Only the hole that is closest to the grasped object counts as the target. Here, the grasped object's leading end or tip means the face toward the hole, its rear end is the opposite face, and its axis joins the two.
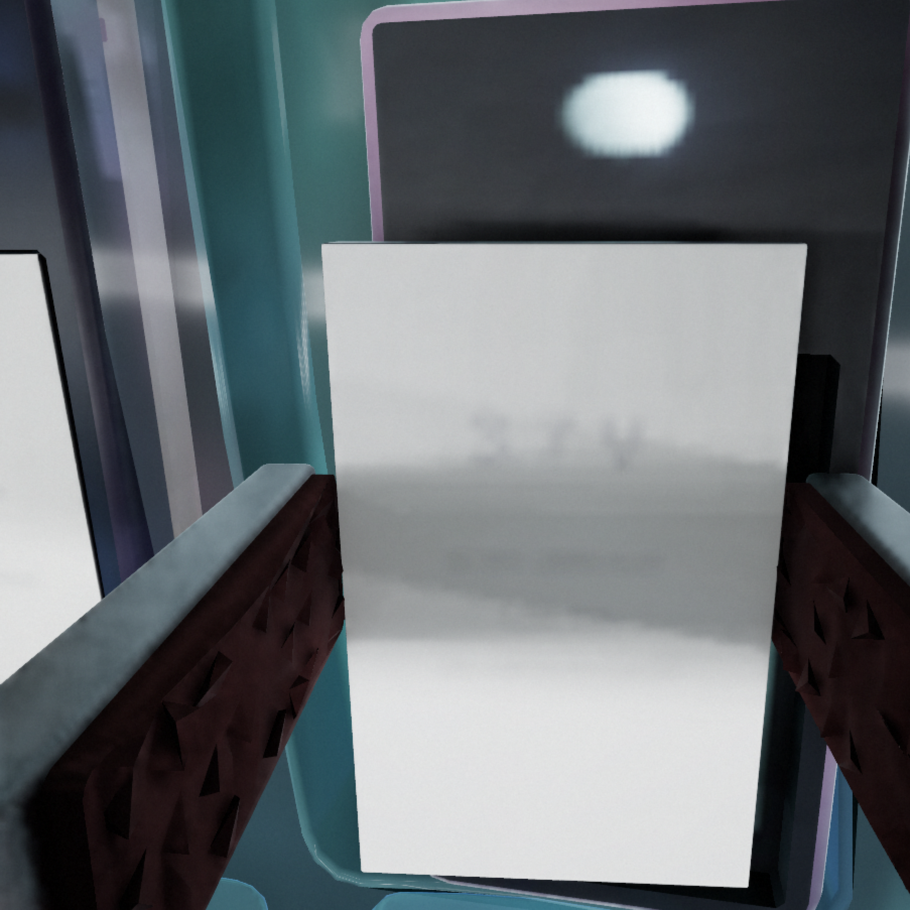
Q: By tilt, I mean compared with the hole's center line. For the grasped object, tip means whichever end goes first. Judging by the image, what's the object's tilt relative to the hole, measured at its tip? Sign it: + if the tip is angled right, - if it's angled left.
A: -6°
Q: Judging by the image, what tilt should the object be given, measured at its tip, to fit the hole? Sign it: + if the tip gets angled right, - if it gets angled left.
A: 6°
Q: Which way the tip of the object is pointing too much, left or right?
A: It points too much to the left.
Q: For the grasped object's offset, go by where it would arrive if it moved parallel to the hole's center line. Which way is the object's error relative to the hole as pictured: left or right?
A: Left
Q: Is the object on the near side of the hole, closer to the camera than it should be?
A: Yes
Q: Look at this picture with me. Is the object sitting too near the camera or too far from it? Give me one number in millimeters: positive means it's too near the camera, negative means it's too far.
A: +11.4 mm
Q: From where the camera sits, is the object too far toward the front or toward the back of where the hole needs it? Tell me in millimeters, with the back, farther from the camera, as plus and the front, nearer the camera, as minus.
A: -11.4 mm
